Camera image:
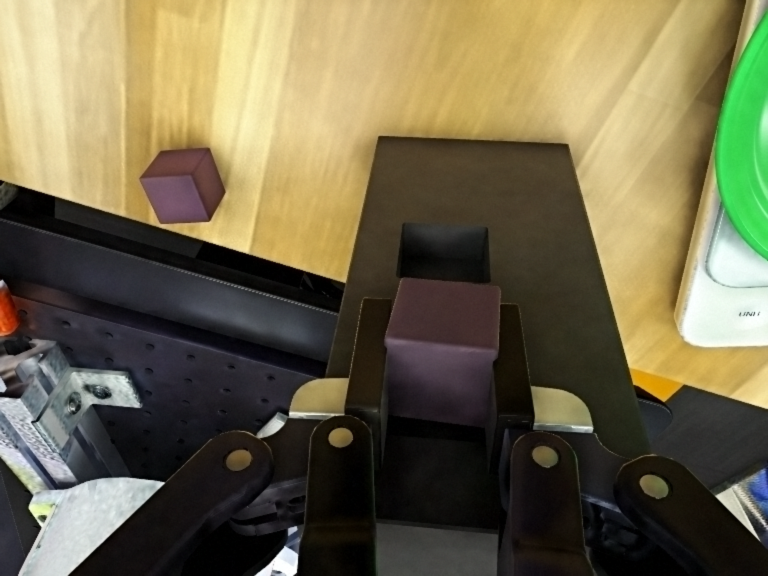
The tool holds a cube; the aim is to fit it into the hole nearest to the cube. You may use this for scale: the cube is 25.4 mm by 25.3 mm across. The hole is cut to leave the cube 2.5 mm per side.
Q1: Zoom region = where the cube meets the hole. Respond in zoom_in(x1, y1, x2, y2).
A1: zoom_in(290, 280, 520, 510)
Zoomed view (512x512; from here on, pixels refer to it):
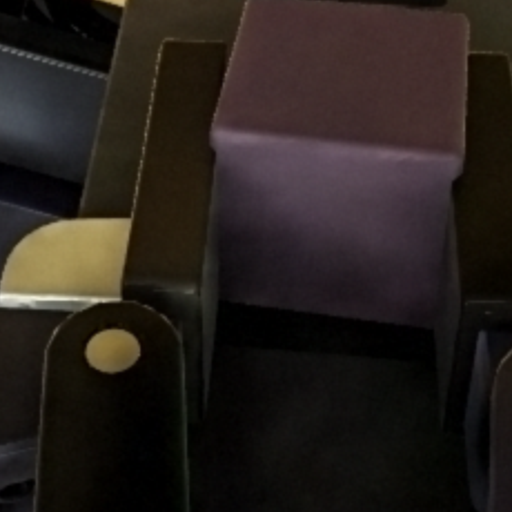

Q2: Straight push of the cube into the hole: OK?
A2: No. Tilt the cube's rear end 6.8° toward the camera, pivoting on its leading end. Twist it 4.7° counterclockwise, as seen from its rear end. Then slide it straight in.

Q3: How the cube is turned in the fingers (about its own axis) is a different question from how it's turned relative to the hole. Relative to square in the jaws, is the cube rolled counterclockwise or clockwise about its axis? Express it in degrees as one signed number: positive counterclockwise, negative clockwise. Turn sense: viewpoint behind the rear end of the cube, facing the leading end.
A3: -6.1
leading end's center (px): [335, 237]
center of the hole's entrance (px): [331, 244]
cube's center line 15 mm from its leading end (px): [341, 140]
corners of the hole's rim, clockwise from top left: [216, 140], [454, 157], [465, 365], [190, 342]
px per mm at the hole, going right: 8.4
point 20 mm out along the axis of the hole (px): [341, 130]
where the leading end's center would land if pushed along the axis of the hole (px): [334, 246]
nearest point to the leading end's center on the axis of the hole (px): [331, 234]
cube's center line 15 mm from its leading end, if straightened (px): [343, 152]
